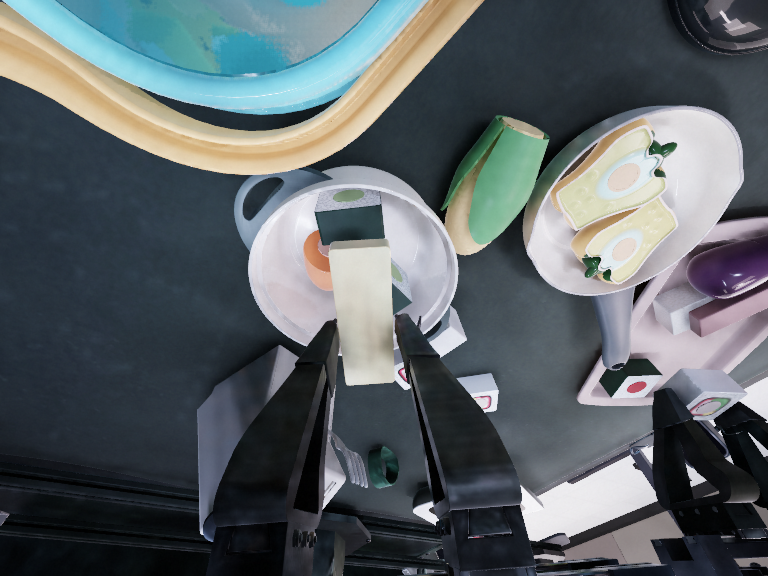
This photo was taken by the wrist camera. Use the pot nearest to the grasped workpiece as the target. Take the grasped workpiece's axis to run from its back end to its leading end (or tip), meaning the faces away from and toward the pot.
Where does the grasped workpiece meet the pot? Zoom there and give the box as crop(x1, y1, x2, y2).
crop(210, 80, 600, 470)
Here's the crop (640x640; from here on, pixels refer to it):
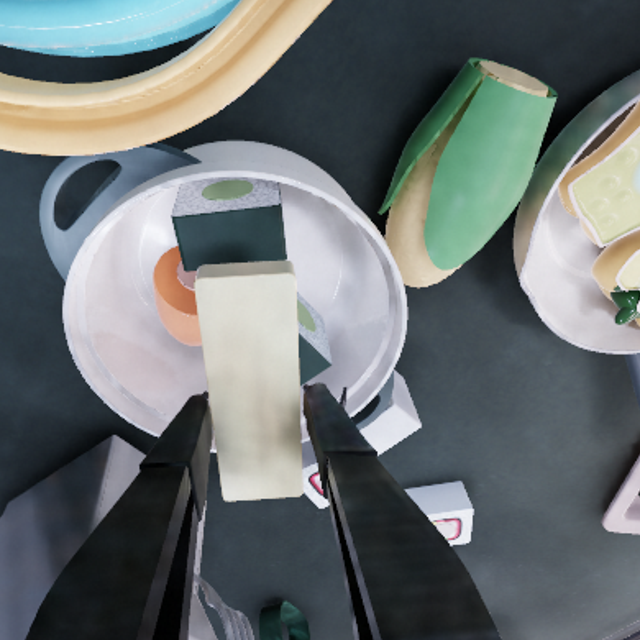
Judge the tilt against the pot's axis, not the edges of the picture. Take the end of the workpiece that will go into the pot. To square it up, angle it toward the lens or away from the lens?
Toward the lens
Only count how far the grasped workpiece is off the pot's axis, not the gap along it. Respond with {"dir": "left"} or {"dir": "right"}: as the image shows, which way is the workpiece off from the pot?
{"dir": "right"}
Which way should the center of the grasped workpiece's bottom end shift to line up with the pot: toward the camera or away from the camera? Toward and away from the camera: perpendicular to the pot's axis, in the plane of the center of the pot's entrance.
Away
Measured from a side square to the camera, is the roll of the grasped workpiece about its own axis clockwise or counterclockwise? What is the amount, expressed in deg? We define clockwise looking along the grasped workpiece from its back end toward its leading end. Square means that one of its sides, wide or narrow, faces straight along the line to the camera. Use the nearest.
Counterclockwise, 4 degrees
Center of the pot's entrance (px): [239, 339]
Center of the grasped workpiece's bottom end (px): [255, 382]
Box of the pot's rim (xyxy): [68, 176, 401, 450]
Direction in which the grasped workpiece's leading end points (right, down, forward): [-0.05, -0.48, 0.88]
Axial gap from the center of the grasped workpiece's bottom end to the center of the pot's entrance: 28.2 mm
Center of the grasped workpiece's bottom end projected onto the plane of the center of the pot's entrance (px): [253, 328]
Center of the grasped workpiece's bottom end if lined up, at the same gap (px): [238, 394]
